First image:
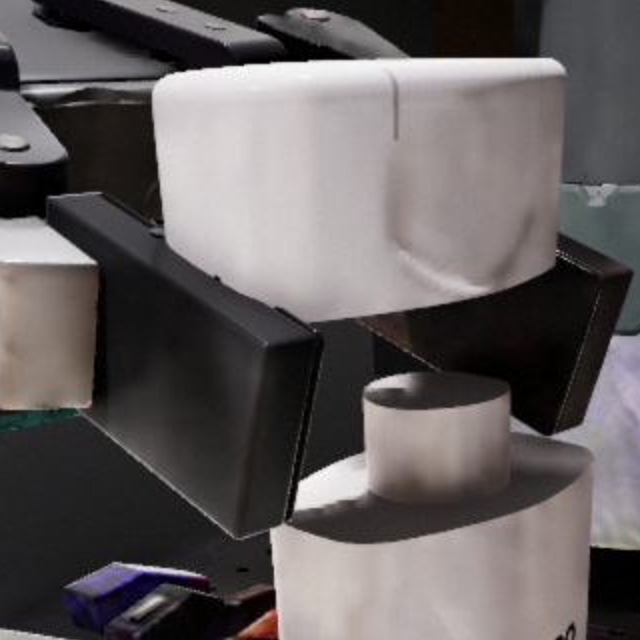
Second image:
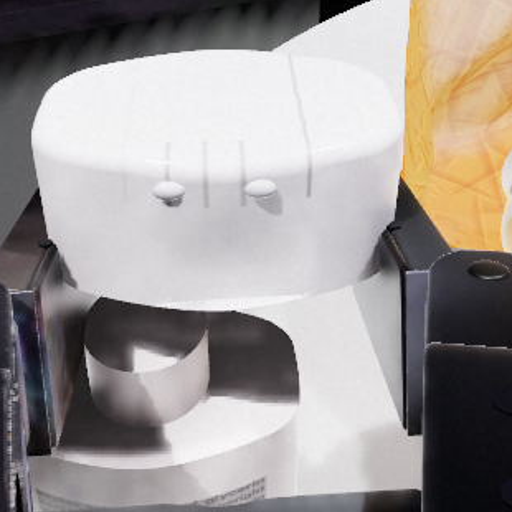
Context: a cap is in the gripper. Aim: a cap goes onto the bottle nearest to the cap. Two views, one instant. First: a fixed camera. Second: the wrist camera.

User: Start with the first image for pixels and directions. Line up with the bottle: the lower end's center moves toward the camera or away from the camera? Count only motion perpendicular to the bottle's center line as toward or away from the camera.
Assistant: Away
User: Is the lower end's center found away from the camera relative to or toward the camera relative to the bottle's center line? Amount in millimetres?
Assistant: Toward, 9.6 mm
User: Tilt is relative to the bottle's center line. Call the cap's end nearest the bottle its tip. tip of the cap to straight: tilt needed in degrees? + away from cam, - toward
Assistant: -2°
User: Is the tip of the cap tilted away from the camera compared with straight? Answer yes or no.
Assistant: yes
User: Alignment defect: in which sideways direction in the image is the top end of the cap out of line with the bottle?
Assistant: Right
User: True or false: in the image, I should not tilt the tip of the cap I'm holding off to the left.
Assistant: True
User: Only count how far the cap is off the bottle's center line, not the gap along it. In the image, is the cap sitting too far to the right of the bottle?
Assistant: No
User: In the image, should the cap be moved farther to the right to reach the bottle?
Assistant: Yes
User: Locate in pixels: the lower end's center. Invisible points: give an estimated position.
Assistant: (373, 279)
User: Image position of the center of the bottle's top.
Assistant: (436, 388)
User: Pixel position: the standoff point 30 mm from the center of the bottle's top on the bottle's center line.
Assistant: (430, 122)
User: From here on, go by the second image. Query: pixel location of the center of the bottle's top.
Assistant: (144, 322)
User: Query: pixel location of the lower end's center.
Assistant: (222, 232)
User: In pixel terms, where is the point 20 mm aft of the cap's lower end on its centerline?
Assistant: (219, 107)
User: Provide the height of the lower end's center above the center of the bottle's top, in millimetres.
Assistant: 14.7 mm
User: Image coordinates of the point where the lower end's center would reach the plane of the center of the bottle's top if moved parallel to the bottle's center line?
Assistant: (224, 309)
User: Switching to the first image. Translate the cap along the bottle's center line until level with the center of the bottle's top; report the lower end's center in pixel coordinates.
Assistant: (378, 411)
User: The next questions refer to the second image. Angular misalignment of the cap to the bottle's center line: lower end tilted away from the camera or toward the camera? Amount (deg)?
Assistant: Toward, 3°
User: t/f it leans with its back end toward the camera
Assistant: false
